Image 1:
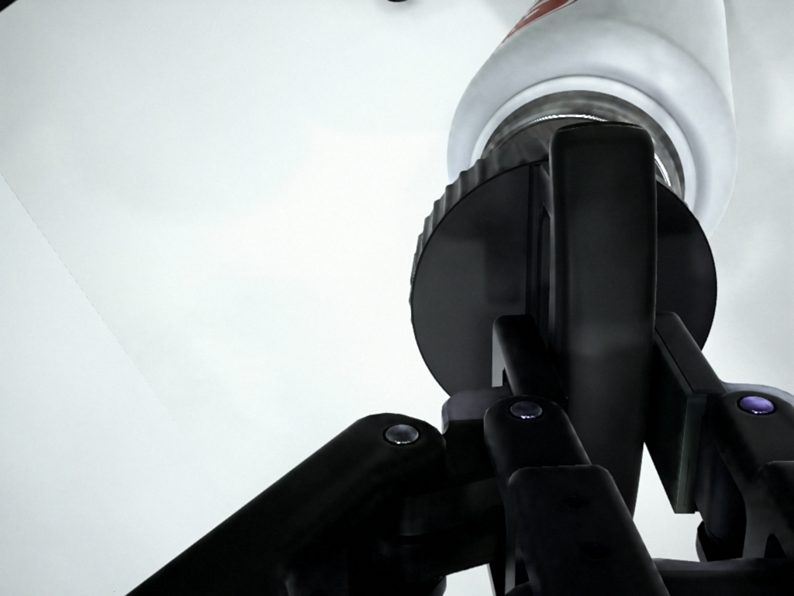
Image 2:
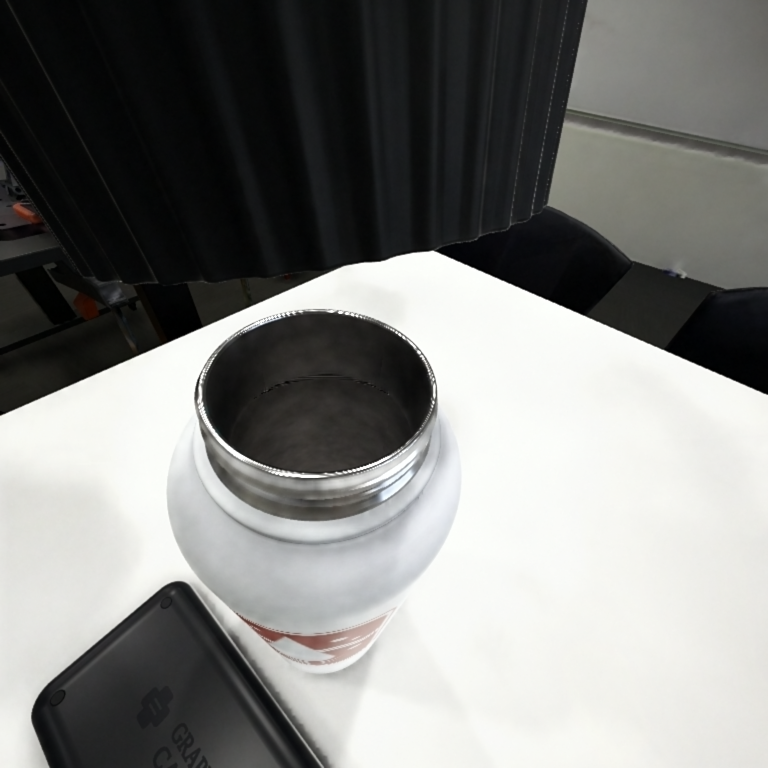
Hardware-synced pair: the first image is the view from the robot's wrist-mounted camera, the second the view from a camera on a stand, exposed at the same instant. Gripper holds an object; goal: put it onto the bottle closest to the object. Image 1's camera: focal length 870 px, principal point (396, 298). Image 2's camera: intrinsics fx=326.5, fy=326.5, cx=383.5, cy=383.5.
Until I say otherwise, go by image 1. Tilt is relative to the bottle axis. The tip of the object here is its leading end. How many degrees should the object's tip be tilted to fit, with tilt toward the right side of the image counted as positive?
14°
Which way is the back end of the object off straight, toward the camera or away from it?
Toward the camera, by 10°.
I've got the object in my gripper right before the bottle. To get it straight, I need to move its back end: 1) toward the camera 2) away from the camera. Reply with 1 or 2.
2
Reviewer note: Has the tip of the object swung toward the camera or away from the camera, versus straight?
The tip has swung 10° away from the camera.
